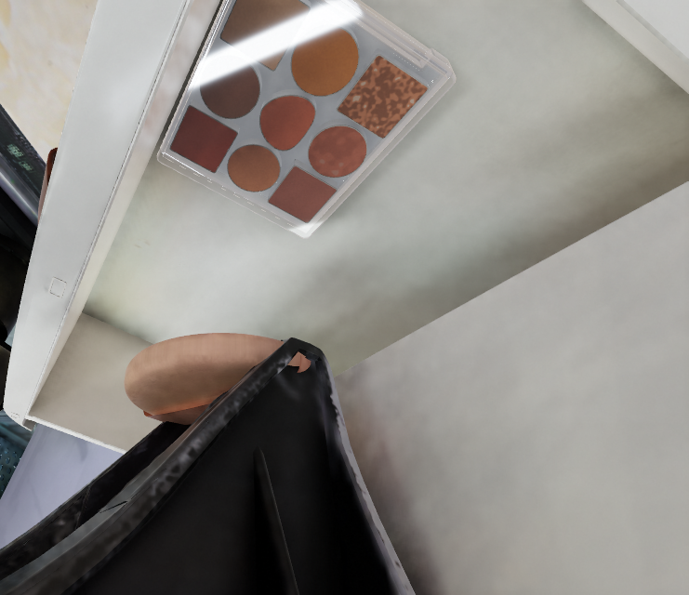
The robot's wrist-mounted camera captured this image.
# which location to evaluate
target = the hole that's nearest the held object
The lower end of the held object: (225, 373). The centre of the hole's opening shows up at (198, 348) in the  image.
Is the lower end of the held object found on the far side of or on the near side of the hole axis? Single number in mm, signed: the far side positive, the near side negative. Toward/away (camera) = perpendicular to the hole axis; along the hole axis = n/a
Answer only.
-6
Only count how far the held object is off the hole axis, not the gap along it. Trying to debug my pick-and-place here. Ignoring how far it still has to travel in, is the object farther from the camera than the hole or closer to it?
Closer
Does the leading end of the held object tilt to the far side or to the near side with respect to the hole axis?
Near side
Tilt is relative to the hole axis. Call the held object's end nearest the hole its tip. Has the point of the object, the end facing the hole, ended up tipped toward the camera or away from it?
Toward the camera
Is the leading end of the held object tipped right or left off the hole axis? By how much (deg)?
Left, 10°
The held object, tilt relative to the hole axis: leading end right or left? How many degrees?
Left, 10°
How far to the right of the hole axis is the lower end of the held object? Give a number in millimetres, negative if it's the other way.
10
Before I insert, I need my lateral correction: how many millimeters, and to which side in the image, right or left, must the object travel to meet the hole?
10 mm, left
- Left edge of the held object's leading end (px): (129, 367)
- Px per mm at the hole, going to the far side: 1.7
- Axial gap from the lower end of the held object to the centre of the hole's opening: 11 mm
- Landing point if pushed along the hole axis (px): (230, 344)
